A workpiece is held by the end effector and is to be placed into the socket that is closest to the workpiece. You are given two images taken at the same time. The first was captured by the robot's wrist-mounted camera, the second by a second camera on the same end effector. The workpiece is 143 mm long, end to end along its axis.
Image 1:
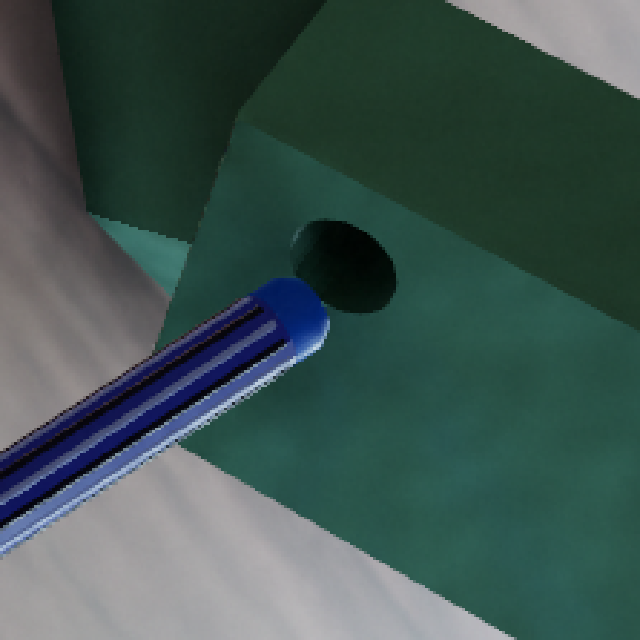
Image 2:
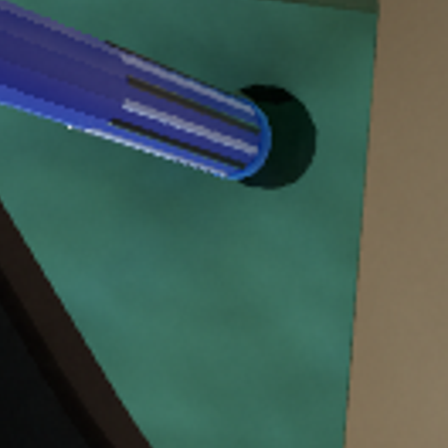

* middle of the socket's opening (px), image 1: [342, 267]
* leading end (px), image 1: [310, 304]
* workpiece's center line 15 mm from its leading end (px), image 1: [159, 402]
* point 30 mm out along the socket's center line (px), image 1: [176, 509]
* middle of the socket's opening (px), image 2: [263, 136]
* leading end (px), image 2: [239, 139]
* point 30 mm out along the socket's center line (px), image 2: [251, 285]
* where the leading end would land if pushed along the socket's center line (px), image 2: [240, 125]
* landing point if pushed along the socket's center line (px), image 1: [327, 279]

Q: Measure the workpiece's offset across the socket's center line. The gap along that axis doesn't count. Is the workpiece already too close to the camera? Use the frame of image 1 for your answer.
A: No

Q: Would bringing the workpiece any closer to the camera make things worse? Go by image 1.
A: No

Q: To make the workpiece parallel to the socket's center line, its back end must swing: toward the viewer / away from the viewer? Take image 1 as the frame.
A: toward

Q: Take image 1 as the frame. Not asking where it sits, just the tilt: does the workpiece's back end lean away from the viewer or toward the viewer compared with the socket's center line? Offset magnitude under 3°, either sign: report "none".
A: away

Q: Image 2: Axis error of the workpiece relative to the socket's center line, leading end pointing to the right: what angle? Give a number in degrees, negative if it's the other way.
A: 18.1

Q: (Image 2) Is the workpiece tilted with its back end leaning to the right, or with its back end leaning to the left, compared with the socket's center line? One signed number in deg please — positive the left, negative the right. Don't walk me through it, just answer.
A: 18.1
